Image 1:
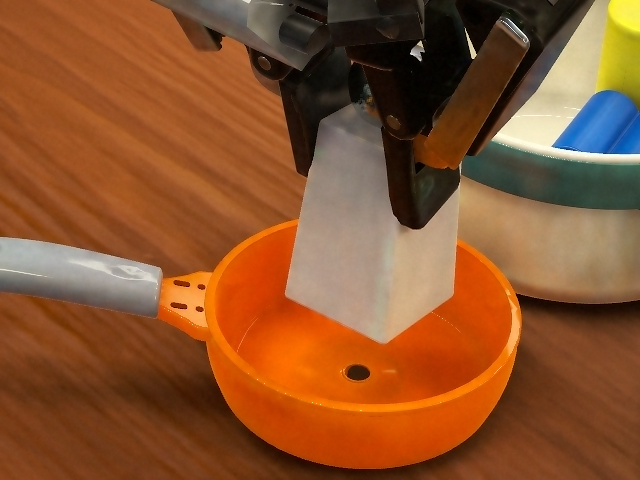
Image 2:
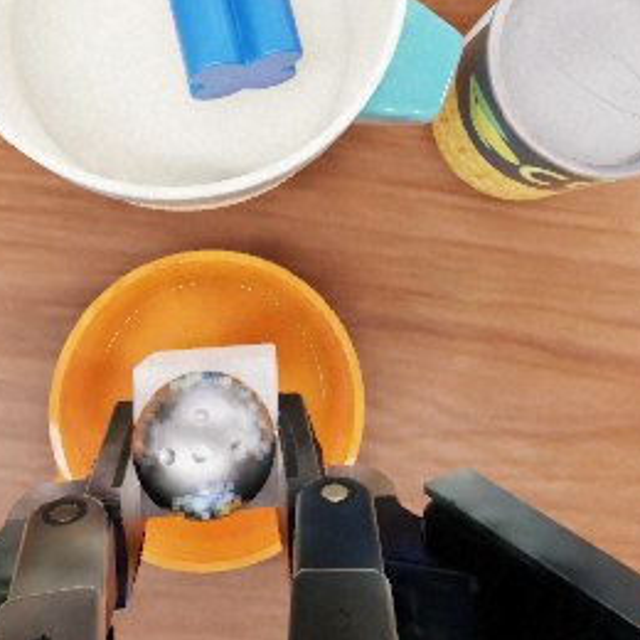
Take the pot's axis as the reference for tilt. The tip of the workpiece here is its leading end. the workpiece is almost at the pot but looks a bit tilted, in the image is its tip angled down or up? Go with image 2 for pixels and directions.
its tip is angled down.

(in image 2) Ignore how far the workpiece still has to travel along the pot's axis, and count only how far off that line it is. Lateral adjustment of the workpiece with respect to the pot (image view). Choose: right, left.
Left

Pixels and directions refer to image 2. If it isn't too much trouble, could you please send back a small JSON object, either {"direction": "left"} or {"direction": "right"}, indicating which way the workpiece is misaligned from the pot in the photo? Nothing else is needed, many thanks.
{"direction": "right"}
